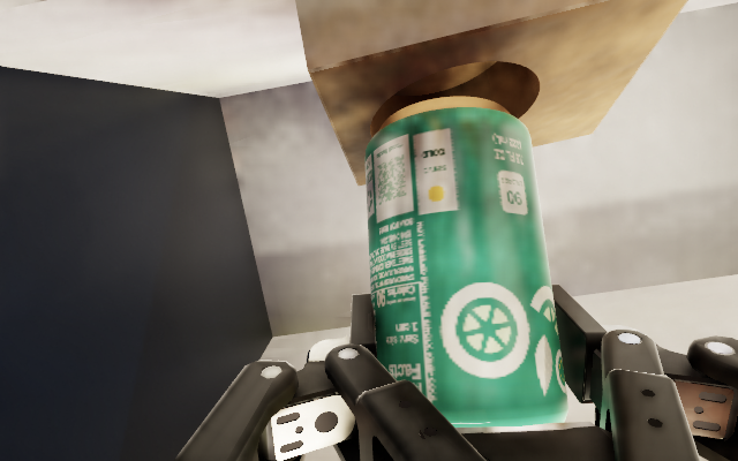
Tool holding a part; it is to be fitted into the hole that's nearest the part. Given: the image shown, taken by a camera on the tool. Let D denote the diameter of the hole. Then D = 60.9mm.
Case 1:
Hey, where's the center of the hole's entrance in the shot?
(453, 114)
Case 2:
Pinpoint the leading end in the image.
(443, 128)
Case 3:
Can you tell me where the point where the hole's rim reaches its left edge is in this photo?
(373, 139)
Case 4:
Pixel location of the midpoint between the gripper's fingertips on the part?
(452, 310)
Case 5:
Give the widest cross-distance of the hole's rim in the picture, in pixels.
176 px
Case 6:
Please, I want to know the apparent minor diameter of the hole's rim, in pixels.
78 px
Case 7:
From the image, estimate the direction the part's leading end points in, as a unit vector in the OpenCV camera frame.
[-0.04, -0.97, 0.26]
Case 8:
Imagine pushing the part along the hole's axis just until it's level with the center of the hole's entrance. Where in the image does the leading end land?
(440, 117)
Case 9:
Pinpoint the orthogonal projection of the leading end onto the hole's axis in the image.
(456, 126)
